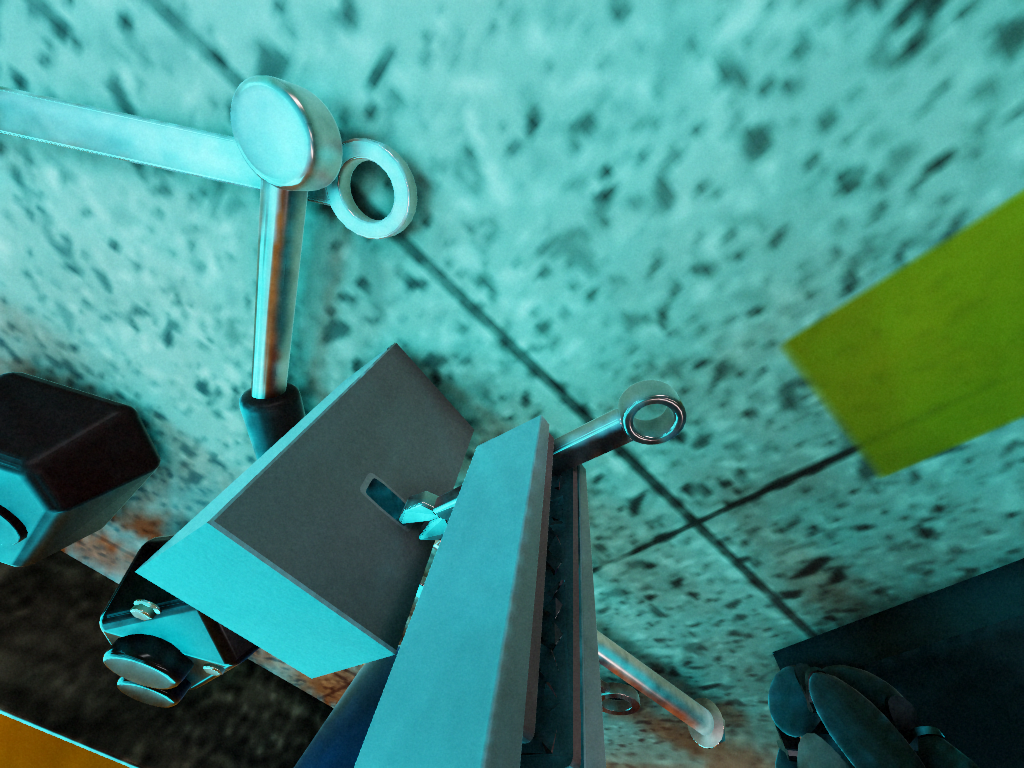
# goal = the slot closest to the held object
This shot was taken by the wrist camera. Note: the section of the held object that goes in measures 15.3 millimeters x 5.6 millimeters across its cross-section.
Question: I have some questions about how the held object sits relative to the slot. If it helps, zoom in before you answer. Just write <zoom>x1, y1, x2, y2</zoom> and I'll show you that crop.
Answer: <zoom>330, 410, 500, 580</zoom>
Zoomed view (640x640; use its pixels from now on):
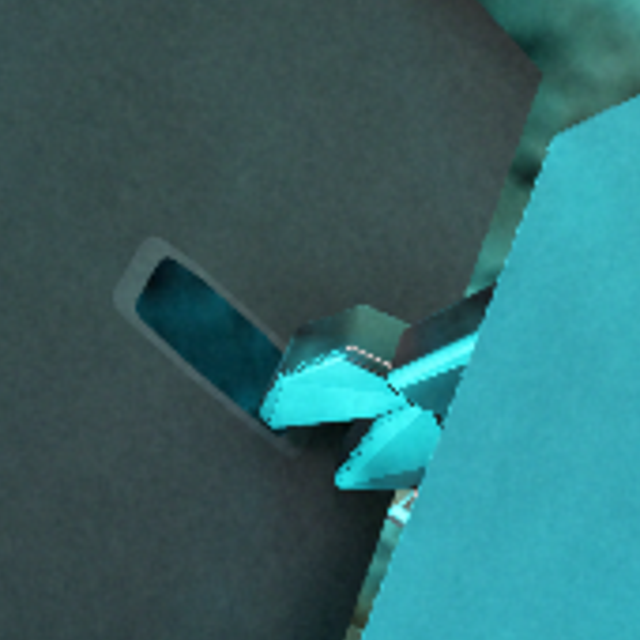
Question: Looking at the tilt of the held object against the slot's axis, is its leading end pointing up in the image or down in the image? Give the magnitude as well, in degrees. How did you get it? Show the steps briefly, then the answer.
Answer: Leading end at (308, 431)
10 mm back along its center line: (402, 387)
If it were straight, that would be at (402, 387)
The difference has a component of 0.1 px up in the image
At about 13.81 px/mm, that's 0.1 / 13.81 = 0.0 mm
Its tail end leans asin(0.0 / 10) = 0° that way
Final answer: 0°
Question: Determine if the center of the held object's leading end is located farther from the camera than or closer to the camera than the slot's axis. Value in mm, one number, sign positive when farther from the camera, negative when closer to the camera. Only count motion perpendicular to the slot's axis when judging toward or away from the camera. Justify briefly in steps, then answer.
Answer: Leading end at (308, 431), slot at (225, 346)
Gap along the axis ≈ 1.2 mm
Pushed straight in, it lands at (297, 436)
Its miss has a component of 33.1 px farther from the camera
Scale that way ≈ 10.12 px/mm
Offset = 33.1 / 10.12 = 3.3 mm
Final answer: 3.3
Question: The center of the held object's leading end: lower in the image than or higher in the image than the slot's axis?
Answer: lower
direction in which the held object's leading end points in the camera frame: [-0.80, 0.47, 0.37]
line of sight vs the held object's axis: 46°
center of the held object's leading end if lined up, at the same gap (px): (236, 340)
